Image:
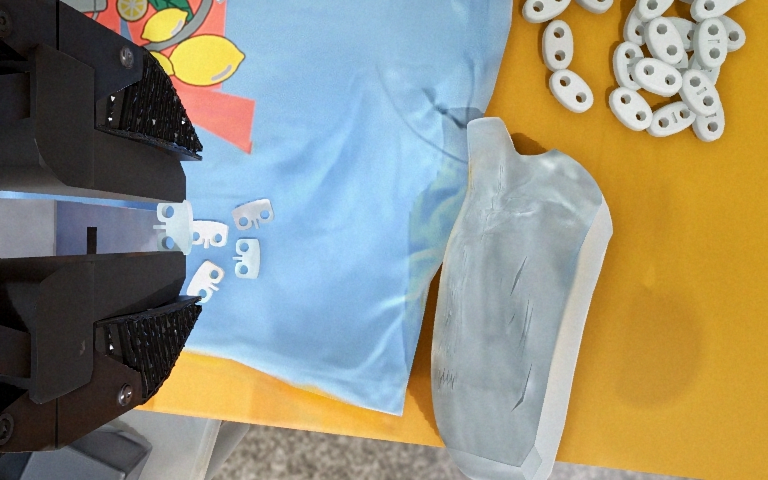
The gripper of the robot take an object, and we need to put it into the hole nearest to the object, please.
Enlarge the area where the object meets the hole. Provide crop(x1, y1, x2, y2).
crop(70, 90, 300, 320)
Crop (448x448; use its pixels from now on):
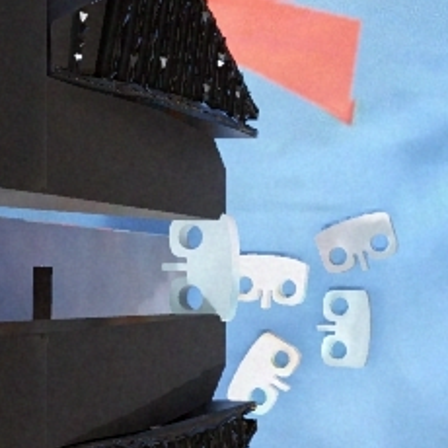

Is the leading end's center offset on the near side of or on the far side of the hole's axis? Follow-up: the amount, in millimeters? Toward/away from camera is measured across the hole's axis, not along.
7.7 mm to the near side

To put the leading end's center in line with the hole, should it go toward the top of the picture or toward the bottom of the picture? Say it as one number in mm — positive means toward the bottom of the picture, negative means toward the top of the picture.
10.9

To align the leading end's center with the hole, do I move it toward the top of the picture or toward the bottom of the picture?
Down

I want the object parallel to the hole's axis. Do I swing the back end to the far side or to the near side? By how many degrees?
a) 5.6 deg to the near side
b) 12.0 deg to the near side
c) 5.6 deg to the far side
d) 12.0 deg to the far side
c

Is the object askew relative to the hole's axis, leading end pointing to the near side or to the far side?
Far side
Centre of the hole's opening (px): [41, 327]
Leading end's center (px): [166, 266]
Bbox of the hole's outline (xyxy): [30, 266, 52, 389]
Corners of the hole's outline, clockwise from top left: [33, 266], [52, 266], [50, 386], [30, 389]
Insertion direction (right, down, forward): [-1.00, -0.02, 0.01]
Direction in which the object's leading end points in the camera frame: [-0.99, -0.01, 0.11]
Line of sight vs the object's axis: 62.8 deg
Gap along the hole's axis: 24.9 mm
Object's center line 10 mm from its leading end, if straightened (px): [225, 267]
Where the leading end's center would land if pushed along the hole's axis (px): [20, 263]
